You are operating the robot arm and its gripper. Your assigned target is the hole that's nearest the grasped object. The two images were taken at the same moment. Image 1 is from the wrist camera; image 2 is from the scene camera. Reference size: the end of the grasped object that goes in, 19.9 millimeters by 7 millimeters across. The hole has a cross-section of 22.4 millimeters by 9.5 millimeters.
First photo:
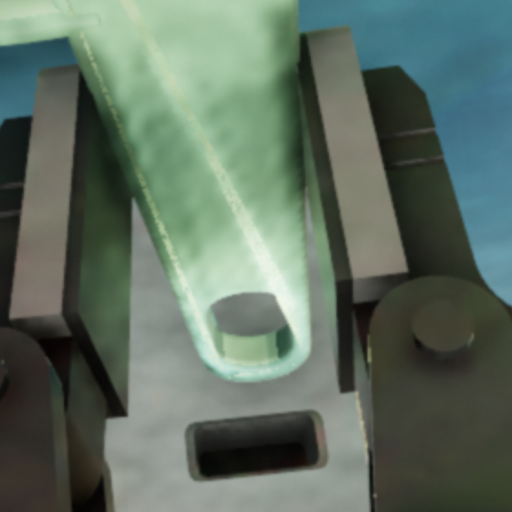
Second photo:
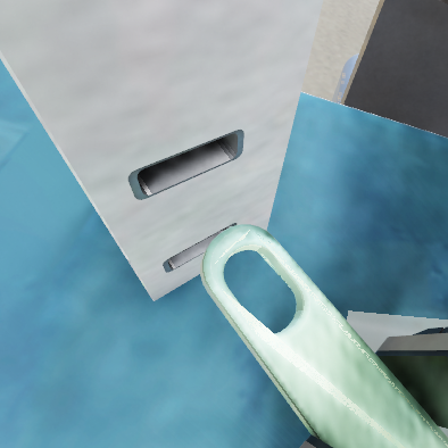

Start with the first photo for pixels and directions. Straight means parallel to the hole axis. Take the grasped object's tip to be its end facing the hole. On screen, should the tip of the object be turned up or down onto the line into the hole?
up

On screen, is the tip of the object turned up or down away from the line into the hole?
down

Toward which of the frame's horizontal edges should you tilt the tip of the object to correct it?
Toward the top edge

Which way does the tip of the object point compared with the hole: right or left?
Right

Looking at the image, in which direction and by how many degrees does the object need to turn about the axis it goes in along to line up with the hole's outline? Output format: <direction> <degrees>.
counterclockwise 2

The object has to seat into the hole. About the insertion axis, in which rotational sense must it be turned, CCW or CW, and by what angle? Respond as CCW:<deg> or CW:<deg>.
CCW:2

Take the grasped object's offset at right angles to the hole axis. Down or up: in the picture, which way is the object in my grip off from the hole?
up
